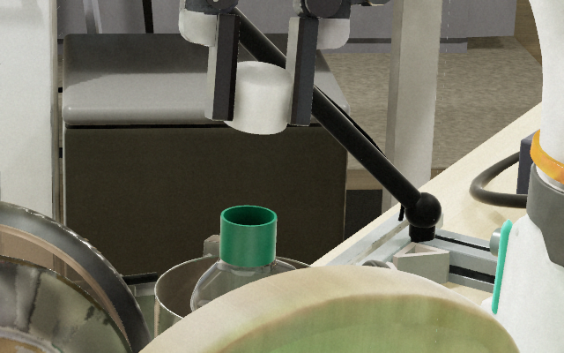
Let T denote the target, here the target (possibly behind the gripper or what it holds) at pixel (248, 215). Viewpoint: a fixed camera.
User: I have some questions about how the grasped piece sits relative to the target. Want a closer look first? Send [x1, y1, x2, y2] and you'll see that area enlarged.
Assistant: [100, 0, 360, 260]
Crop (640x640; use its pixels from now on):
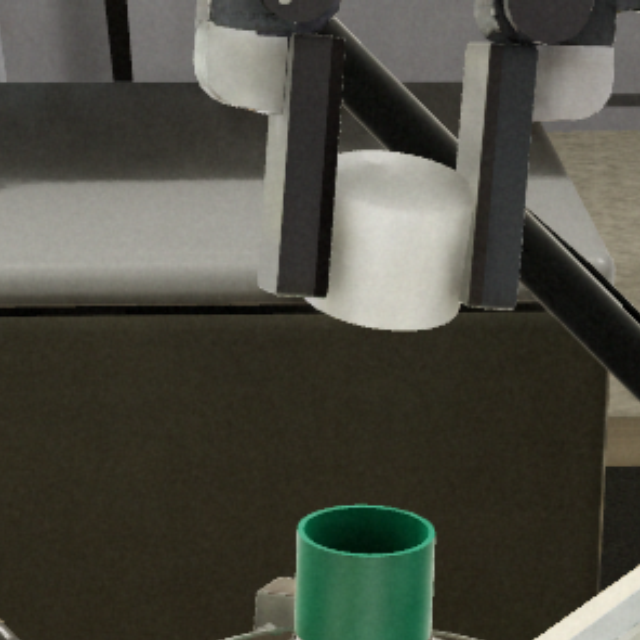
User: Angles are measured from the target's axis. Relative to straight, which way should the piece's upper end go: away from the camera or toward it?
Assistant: Its upper end should go away from the camera.
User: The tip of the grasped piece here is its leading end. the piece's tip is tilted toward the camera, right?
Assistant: no
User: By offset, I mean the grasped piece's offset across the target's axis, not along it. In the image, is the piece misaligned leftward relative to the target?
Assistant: No
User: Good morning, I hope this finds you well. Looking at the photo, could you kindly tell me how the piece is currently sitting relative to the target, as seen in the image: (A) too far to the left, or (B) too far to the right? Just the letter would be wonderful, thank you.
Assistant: B
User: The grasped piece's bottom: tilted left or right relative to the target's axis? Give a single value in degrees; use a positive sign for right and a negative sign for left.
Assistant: -7
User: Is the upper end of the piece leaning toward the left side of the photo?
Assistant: No
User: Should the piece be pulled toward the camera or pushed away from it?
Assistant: pulled
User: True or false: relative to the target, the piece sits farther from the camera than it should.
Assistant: True
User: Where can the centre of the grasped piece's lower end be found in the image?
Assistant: [378, 296]
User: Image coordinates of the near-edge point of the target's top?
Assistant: [365, 556]
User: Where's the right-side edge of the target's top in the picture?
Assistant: [435, 531]
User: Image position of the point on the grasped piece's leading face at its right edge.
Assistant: [459, 307]
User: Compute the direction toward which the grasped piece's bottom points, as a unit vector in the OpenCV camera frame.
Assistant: [-0.15, 0.89, 0.42]
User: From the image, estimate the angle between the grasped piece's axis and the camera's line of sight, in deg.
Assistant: 67°
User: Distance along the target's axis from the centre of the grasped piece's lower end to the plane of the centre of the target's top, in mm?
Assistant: 34.8 mm
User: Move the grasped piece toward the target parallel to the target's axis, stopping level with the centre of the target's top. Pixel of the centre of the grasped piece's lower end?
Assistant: [372, 522]
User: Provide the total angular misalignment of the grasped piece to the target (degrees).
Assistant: 8°
